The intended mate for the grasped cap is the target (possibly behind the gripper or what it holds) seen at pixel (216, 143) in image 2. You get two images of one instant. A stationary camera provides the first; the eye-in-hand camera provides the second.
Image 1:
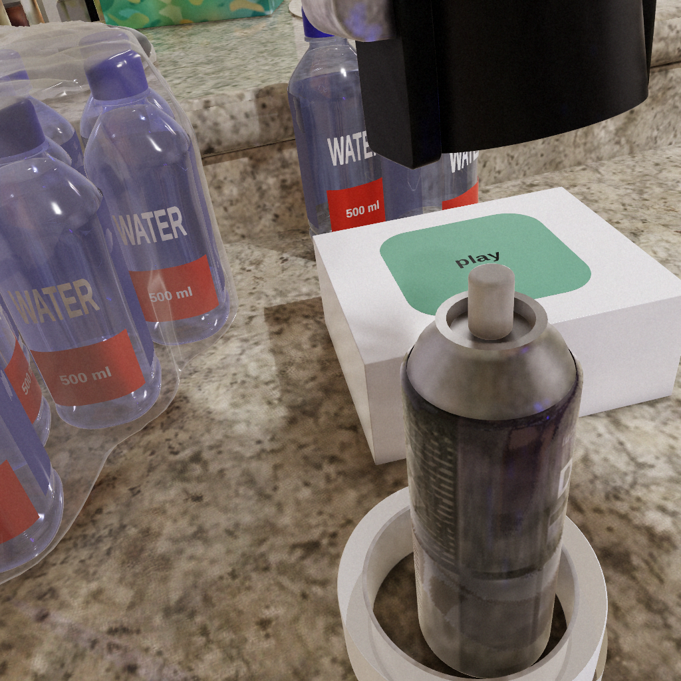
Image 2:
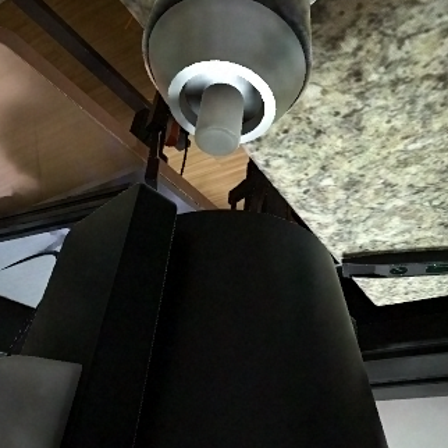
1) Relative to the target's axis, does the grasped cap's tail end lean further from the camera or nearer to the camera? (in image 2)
nearer
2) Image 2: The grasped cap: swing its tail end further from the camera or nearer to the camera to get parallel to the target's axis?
further
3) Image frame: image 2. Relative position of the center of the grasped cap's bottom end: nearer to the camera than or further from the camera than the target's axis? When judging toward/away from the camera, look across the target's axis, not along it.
further
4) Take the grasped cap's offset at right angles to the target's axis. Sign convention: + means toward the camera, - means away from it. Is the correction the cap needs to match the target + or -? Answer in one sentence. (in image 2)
The correction is +.
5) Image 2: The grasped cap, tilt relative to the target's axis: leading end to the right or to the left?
left
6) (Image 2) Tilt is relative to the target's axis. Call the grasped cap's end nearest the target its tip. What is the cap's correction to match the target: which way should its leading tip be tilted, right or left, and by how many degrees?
Right, 7 degrees
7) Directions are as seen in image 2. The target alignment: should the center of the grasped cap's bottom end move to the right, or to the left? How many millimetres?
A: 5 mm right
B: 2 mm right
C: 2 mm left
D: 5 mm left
D
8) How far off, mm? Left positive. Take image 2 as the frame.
-5 mm
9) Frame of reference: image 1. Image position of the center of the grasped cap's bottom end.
(525, 120)
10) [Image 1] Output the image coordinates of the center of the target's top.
(491, 272)
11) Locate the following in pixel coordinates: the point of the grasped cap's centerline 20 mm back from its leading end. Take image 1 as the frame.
(512, 27)
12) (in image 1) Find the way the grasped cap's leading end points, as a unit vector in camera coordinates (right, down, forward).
[0.26, 0.88, 0.40]
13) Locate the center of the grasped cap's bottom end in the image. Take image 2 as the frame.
(219, 293)
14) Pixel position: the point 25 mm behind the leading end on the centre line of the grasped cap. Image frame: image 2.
(223, 416)
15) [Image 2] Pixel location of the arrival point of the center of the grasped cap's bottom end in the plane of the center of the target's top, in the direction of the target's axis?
(234, 161)
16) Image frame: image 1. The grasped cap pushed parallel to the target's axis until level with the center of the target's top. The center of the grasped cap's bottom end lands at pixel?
(518, 265)
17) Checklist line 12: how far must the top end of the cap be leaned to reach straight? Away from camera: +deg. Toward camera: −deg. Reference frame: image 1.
-9°
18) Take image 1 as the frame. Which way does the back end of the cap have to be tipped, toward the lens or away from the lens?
Toward the lens
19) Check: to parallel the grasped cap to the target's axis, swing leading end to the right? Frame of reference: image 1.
no
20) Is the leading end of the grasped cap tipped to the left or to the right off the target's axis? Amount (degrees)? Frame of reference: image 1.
right, 11 degrees
